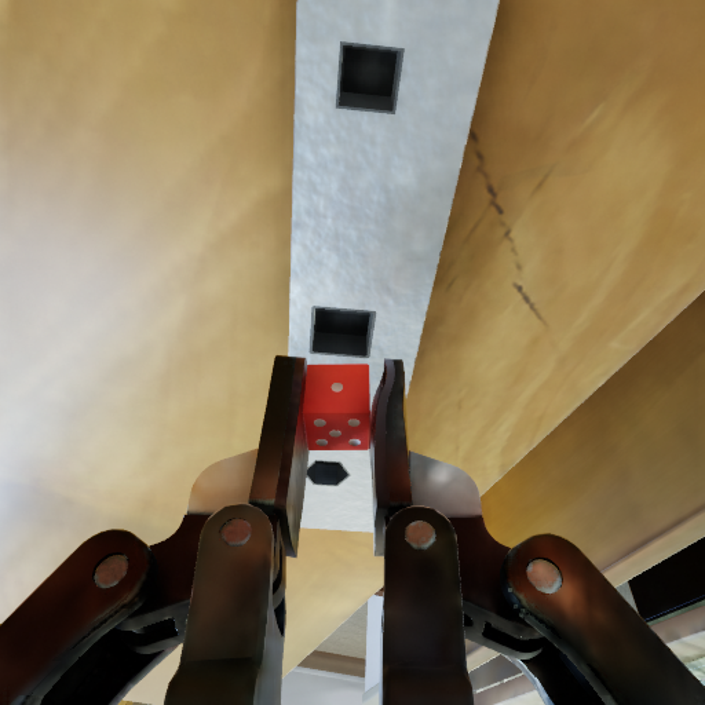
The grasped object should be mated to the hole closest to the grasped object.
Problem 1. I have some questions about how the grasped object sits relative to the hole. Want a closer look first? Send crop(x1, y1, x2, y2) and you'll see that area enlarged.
crop(230, 240, 460, 470)
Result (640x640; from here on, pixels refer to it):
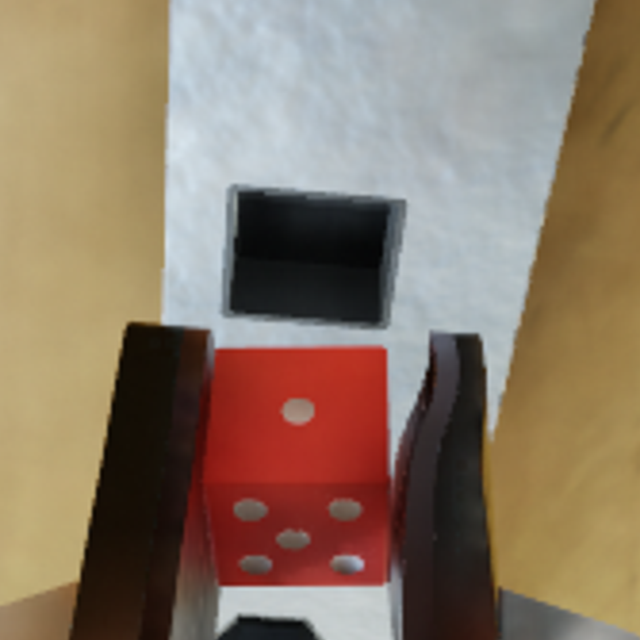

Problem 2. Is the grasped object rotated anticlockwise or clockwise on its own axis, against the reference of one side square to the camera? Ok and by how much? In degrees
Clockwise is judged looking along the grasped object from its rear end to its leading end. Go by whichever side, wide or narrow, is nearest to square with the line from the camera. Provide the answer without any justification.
anticlockwise, 3°

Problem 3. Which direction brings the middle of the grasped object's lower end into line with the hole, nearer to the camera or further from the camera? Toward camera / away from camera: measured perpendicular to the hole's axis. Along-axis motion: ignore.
further

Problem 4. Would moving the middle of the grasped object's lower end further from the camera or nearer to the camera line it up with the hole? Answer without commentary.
further

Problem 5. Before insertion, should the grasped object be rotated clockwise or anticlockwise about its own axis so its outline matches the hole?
clockwise

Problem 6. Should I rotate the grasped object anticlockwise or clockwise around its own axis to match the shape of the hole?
clockwise
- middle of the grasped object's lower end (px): [303, 400]
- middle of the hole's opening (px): [311, 260]
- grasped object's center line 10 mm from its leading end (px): [300, 495]
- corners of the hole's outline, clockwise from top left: [235, 191], [399, 205], [381, 324], [228, 312]
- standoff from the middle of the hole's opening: 22 mm
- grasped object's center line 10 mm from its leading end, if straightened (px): [299, 489]
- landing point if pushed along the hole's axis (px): [311, 235]
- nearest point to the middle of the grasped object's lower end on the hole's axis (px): [303, 425]
